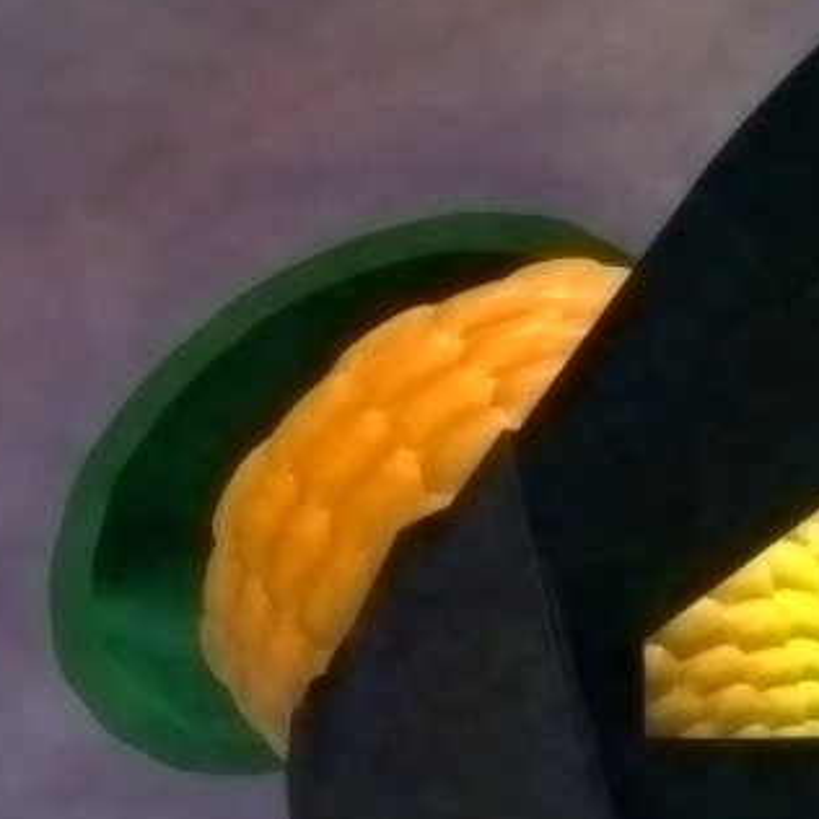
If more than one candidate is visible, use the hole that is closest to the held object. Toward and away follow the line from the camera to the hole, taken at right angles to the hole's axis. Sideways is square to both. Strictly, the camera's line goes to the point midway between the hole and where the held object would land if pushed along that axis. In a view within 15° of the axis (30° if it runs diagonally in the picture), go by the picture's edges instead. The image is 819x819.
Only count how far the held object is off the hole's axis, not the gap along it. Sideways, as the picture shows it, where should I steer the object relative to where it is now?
Further left
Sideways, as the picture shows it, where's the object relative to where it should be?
Too far right
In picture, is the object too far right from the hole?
Yes
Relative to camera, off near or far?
Near
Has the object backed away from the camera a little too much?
No
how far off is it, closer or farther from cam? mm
closer, 2.3 mm
